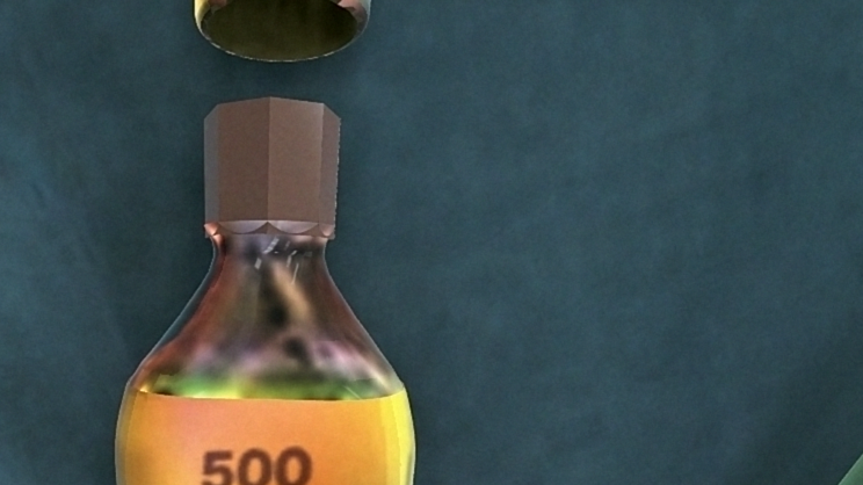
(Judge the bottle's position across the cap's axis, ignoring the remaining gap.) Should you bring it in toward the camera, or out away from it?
In toward the camera

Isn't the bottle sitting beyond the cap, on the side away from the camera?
Yes

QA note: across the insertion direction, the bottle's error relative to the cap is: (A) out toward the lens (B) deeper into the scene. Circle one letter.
B

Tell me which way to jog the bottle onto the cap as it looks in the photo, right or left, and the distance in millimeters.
Right, 1 millimeter

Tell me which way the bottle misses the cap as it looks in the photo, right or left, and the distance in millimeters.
Left, 1 millimeter
